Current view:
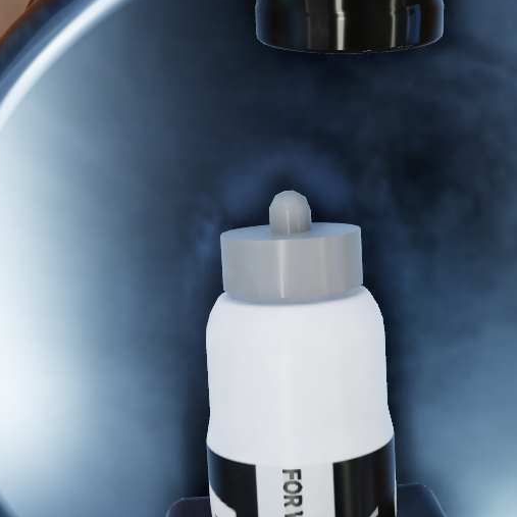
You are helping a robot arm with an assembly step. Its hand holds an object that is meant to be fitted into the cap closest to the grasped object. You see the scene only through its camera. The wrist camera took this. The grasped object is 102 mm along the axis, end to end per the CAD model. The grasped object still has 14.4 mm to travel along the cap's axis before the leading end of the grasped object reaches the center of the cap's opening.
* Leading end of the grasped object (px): [288, 190]
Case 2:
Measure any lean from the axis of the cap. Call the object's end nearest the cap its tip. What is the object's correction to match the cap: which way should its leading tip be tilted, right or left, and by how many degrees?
Right, 2 degrees
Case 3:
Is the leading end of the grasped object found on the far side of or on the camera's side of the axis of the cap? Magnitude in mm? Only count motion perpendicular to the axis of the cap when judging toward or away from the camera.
Far side, 2.4 mm
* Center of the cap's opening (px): [349, 36]
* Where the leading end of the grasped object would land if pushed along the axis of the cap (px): [284, 32]
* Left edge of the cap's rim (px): [264, 37]
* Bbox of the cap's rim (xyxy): [264, 21, 433, 52]
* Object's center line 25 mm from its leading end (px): [301, 455]
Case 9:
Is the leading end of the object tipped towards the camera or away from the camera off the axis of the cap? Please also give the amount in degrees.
Away, 15 deg
